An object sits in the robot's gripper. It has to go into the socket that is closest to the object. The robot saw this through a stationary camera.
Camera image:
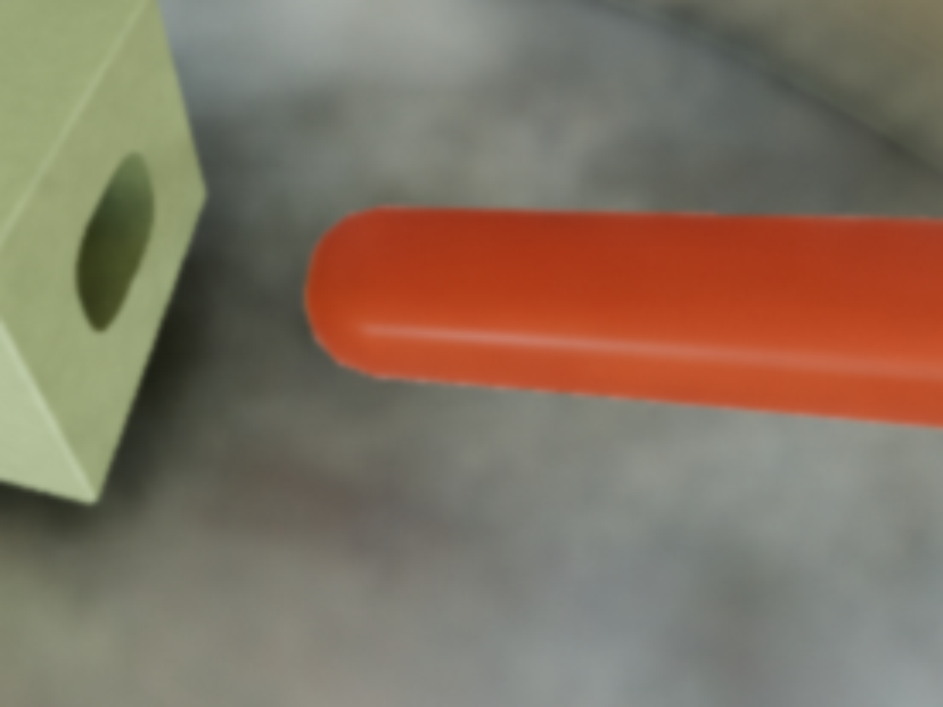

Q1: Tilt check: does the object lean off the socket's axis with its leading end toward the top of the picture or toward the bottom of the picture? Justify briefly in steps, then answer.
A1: Leading end at [312, 282]
30 mm back along its center line: [726, 307]
If it were straight, that would be at [723, 322]
The difference has a component of 16.1 px toward the top of the picture
At about 13.69 px/mm, that's 16.1 / 13.69 = 1.2 mm
Its back end leans asin(1.2 / 30) = 2° that way, so its leading end points toward the bottom of the picture
Answer: down
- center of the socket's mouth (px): [119, 237]
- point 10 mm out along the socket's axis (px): [209, 244]
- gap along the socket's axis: 20.6 mm
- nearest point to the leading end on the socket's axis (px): [315, 253]
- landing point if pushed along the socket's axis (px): [111, 263]
